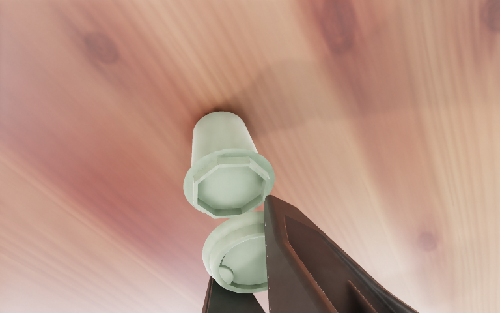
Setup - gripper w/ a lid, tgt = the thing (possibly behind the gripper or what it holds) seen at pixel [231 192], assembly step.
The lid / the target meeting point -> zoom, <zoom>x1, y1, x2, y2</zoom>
<zoom>170, 143, 340, 313</zoom>
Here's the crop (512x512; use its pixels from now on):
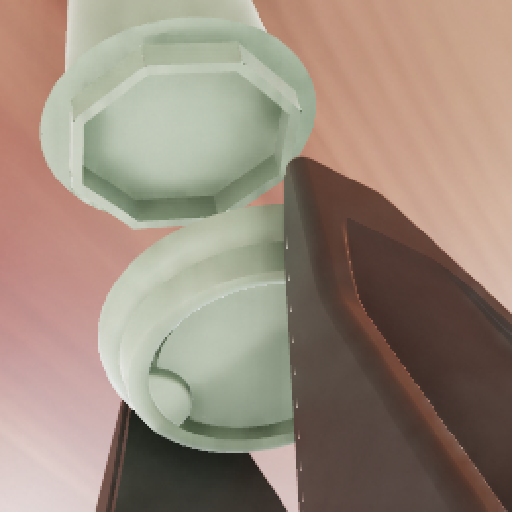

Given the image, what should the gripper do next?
Tilt the lid's tail end 4° away from the camera, pivoting on its leading end. Shift the lid 0.4 cm left and 0.7 cm toward the camera. Then guide it straight on.
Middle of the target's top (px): (185, 150)
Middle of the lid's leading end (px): (254, 318)
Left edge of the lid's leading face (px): (100, 353)
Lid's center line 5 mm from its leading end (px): (262, 352)
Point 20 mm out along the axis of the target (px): (209, 274)
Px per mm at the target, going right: 8.0
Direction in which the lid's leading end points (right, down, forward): [-0.17, -0.58, 0.80]
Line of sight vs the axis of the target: 45°
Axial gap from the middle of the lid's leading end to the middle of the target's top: 2.2 cm
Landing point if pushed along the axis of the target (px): (223, 179)
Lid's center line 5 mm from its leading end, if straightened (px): (262, 354)
